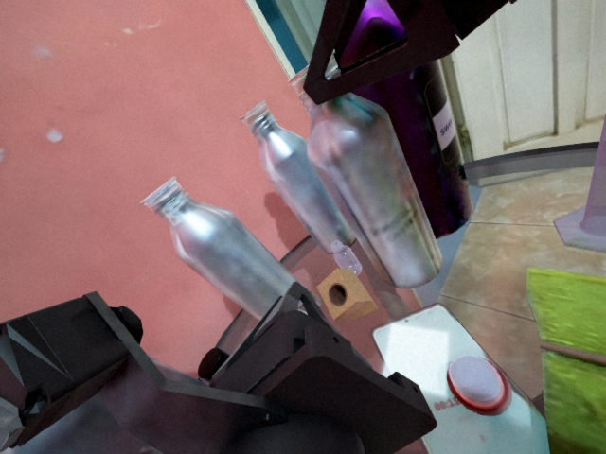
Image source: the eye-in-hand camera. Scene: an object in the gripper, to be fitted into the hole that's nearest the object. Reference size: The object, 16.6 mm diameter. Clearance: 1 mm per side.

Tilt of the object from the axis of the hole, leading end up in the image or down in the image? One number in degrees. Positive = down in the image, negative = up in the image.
+14
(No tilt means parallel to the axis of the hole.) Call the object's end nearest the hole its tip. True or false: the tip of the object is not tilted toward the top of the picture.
True
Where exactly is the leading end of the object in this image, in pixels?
[313, 303]
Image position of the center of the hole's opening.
[337, 294]
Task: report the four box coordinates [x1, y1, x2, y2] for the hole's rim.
[329, 284, 345, 304]
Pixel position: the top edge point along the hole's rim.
[336, 284]
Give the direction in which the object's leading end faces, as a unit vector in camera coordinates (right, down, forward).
[0.62, 0.43, 0.65]
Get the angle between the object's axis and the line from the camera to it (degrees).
39 deg
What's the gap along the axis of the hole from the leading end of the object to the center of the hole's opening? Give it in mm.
35 mm
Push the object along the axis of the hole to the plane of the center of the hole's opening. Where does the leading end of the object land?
[336, 301]
